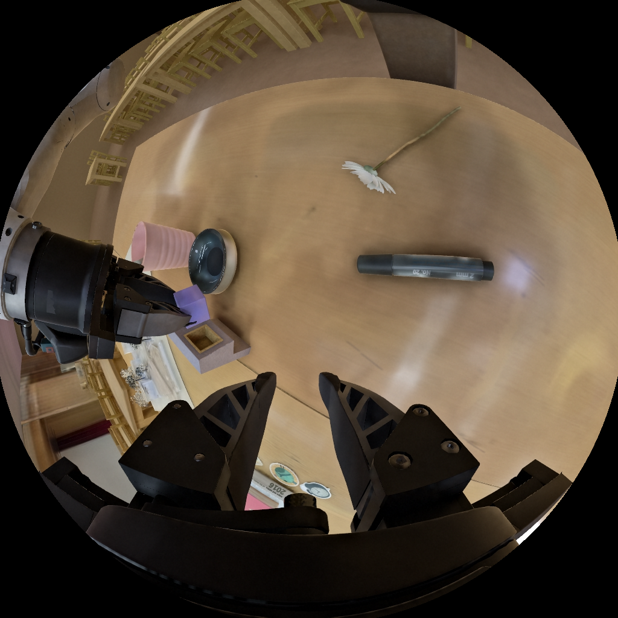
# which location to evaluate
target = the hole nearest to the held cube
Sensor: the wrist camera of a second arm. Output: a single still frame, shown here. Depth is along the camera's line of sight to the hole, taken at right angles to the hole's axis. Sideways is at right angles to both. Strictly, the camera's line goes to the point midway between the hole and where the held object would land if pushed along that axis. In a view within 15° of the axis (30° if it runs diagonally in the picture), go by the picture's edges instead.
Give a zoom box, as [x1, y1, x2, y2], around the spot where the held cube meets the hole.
[150, 280, 250, 380]
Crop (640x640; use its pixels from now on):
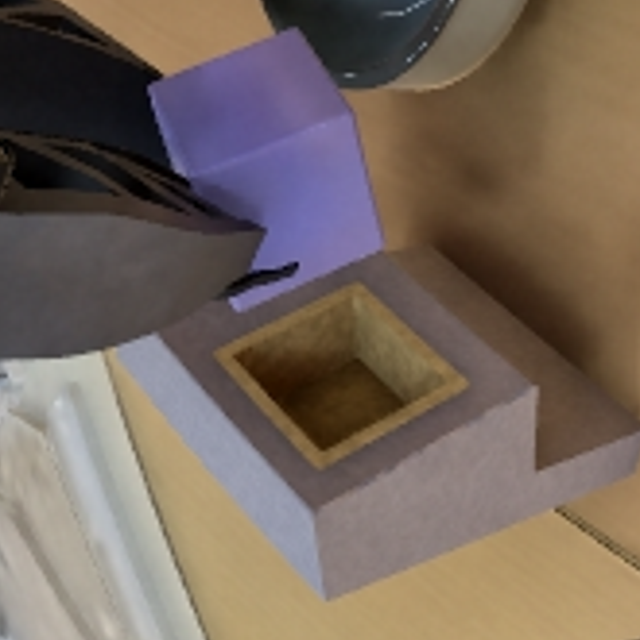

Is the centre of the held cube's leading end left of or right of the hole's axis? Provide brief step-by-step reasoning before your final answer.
Leading end at (284, 231), hole at (338, 369)
Gap along the axis ≈ 36.9 mm
Pushed straight in, it lands at (298, 387)
Its miss has a component of 42.3 px left
Scale that way ≈ 5.13 px/mm
Offset = 42.3 / 5.13 = 8.2 mm
Answer: left

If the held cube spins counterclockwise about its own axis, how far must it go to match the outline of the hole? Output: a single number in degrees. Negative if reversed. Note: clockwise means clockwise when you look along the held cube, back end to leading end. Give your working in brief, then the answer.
Across its leading end, its midline runs from (211, 263) to (357, 200)
Matched to the hole, that would run from (218, 273) to (349, 191)
So it's rolled about 13° clockwise
Answer: 13

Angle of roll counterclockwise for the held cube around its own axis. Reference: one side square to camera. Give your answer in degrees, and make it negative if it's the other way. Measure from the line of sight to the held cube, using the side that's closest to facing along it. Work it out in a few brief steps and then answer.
Across its leading end, its midline runs from (211, 263) to (357, 200)
Square to the camera, that would run from (209, 256) to (360, 207)
So it's rolled about 8° counterclockwise
Answer: 8

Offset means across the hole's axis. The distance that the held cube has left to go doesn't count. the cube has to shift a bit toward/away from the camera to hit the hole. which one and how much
away, 4.1 mm

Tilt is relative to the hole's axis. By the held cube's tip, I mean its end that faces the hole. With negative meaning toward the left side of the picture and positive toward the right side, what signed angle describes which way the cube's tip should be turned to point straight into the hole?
-11°
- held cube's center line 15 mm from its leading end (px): (264, 163)
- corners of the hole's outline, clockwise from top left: (231, 355), (355, 294), (449, 382), (321, 453)
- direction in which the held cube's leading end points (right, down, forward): [-0.11, 0.76, 0.64]
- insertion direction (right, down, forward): [-0.26, 0.81, 0.53]
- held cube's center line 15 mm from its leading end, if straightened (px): (280, 159)
